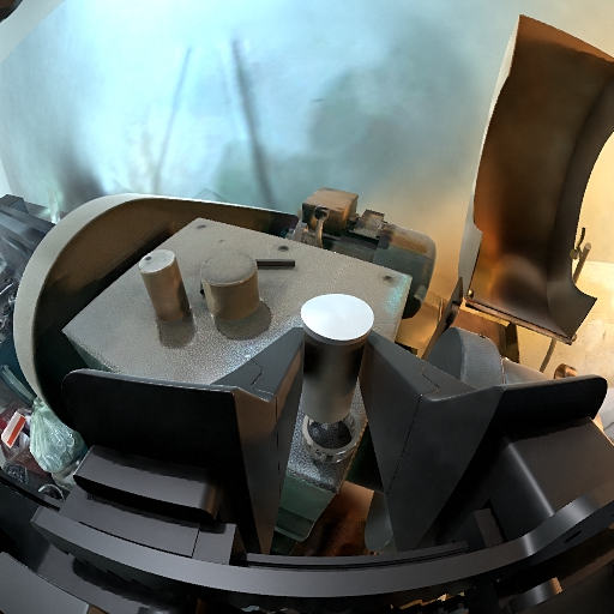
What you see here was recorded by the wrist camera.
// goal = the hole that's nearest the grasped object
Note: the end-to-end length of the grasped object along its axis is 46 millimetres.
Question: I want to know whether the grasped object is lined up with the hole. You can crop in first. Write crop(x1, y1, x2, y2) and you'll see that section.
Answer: crop(220, 240, 430, 450)
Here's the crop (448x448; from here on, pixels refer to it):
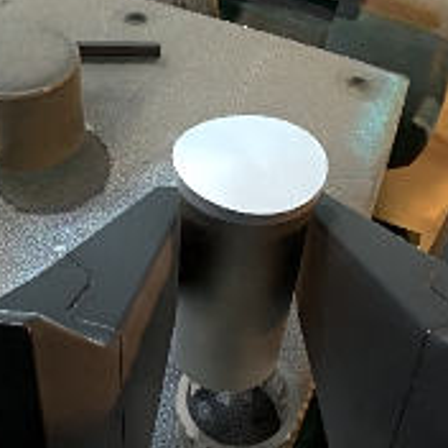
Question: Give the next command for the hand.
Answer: Tilt the grasped object's back end 2° right and 7° towards the camera, pivoting on its lower end. Shift the grasped object 4.5 mm right and 5.4 mm towards the camera. Then slide it straight in.
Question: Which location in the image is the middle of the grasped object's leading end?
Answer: (226, 349)
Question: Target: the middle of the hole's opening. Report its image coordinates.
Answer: (238, 398)
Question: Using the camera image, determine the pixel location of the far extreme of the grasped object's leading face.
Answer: (236, 309)
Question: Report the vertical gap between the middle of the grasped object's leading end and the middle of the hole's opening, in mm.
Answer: 8.7 mm
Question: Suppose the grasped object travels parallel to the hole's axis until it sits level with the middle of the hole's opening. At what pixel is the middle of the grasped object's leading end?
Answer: (222, 369)
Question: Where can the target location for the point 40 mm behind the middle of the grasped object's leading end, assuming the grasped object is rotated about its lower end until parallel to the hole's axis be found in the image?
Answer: (252, 214)
